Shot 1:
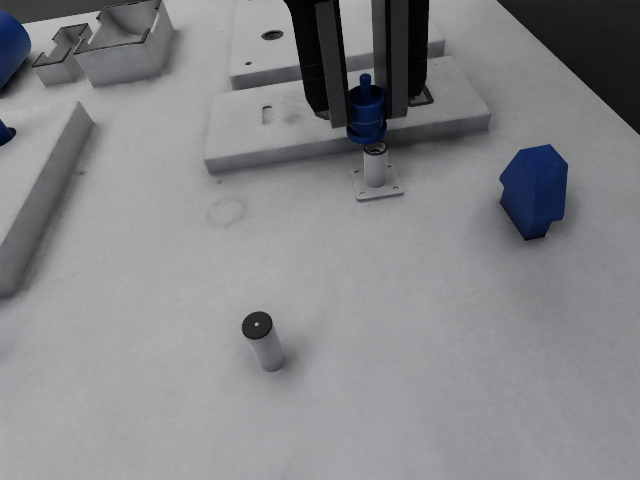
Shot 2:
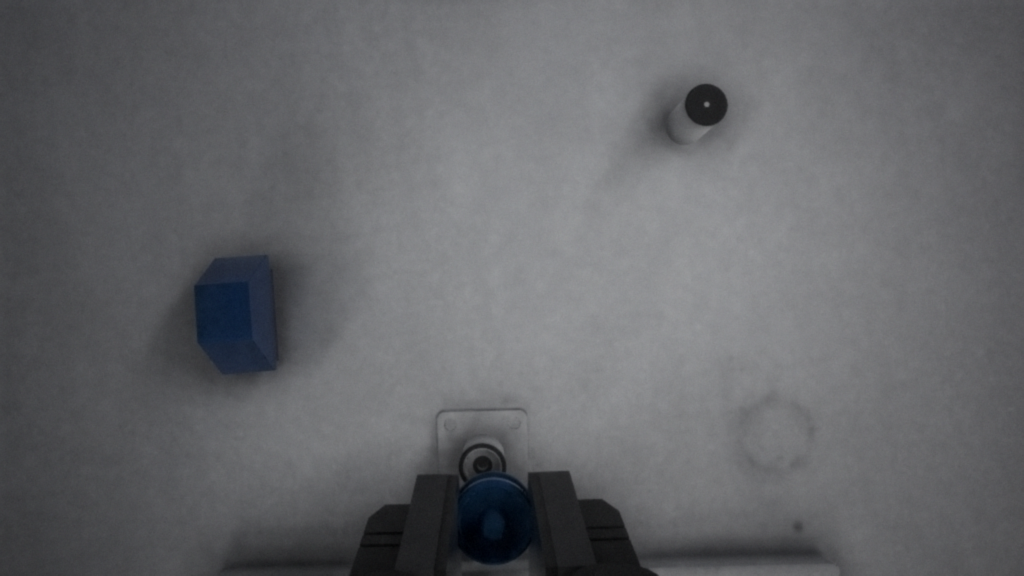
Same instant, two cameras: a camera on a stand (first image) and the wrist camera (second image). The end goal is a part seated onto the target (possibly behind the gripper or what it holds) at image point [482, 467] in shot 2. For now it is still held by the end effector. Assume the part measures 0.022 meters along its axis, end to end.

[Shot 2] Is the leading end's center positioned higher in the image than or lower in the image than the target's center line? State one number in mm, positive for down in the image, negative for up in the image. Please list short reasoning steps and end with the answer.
Leading end at (492, 512), target at (482, 467)
Gap along the axis ≈ 1.0 mm
Pushed straight on, it lands at (492, 511)
Its miss has a component of 43.5 px down in the image
Scale that way ≈ 5.72 px/mm
Offset = 43.5 / 5.72 = 7.6 mm
Answer: 7.6
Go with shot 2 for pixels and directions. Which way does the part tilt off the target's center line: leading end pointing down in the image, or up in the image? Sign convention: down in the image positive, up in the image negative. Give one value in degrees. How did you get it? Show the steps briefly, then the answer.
Leading end at (492, 512)
20 mm back along its center line: (493, 526)
If it were straight, that would be at (493, 535)
The difference has a component of 9.3 px up in the image
At about 6.58 px/mm, that's 9.3 / 6.58 = 1.4 mm
Its rear end leans asin(1.4 / 20) = 4° that way, so its leading end points down in the image
Answer: 4
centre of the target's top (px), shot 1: (375, 146)
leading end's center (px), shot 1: (366, 132)
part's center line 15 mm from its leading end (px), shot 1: (365, 96)
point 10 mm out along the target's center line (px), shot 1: (375, 122)
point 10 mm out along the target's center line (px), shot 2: (482, 475)
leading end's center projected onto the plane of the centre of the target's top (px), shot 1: (366, 134)
